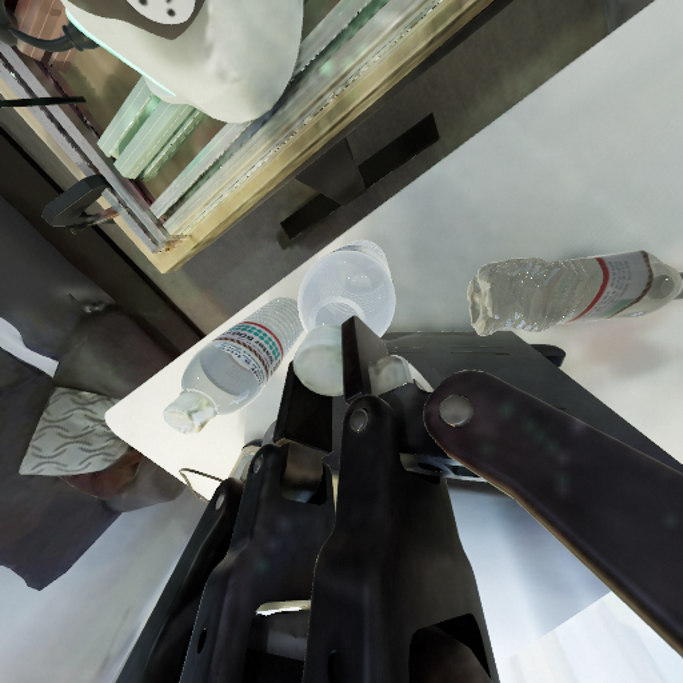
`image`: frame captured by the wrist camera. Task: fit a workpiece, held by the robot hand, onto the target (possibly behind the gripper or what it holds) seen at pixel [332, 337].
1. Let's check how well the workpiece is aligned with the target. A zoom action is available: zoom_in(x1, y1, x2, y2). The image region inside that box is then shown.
zoom_in(240, 280, 380, 420)
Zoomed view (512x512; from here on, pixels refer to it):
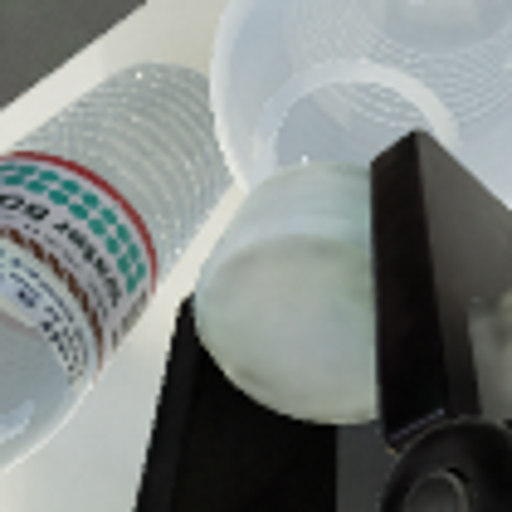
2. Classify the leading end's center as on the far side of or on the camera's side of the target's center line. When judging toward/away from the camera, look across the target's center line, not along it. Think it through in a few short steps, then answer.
Leading end at (338, 263), target at (339, 209)
Gap along the axis ≈ 6.7 mm
Pushed straight on, it lands at (348, 236)
Its miss has a component of 21.1 px away from the camera
Scale that way ≈ 6.87 px/mm
Offset = 21.1 / 6.87 = 3.1 mm
So: Far side
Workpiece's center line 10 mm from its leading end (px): (321, 312)
